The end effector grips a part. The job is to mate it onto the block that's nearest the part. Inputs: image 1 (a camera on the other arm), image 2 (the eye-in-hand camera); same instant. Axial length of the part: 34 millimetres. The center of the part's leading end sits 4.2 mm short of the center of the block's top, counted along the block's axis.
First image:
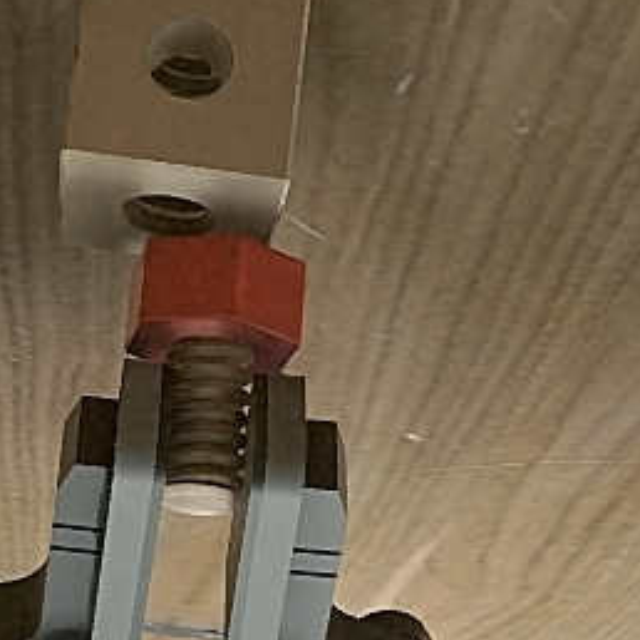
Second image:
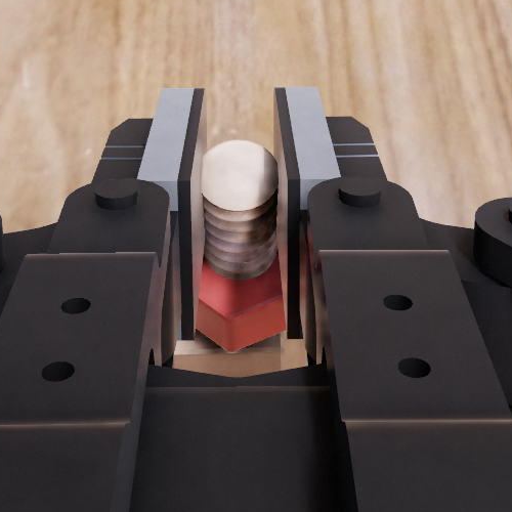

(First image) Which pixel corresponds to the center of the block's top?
(167, 216)
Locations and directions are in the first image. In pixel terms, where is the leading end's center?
(218, 266)
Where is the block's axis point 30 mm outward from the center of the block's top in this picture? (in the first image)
(142, 426)
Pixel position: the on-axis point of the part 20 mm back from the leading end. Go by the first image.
(206, 405)
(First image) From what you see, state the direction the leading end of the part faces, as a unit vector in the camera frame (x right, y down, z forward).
[0.09, -0.97, 0.24]
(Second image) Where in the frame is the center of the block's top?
(196, 271)
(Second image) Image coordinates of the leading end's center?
(239, 282)
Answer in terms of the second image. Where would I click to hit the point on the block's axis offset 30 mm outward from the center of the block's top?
(183, 174)
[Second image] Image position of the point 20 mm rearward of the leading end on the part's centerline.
(238, 220)
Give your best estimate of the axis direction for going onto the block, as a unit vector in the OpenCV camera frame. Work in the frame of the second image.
[0.03, 0.70, 0.71]
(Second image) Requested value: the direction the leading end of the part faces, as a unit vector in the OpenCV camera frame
[0.00, 0.69, 0.72]
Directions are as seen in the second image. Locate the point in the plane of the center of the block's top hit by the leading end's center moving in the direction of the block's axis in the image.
(240, 294)
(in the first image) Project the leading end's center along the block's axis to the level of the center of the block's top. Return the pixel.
(221, 237)
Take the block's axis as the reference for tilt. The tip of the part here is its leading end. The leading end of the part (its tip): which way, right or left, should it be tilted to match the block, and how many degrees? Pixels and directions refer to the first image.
Right, 2°
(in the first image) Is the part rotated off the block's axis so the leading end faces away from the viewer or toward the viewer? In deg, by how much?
Toward, 1°
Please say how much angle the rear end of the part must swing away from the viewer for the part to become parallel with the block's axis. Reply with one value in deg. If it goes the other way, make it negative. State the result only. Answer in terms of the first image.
-1
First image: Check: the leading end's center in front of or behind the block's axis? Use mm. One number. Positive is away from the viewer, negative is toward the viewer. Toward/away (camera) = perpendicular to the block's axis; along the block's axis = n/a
+4.9
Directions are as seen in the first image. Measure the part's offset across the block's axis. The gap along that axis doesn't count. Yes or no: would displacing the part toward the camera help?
Yes
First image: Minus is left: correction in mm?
-7.6 mm
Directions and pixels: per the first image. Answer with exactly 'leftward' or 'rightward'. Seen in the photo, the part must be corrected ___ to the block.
leftward
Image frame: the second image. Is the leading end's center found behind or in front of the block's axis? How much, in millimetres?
In front, 5.4 mm
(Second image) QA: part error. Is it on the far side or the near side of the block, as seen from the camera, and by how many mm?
Near side, 5.4 mm
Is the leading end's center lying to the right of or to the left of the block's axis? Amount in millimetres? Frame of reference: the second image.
Right, 7.2 mm
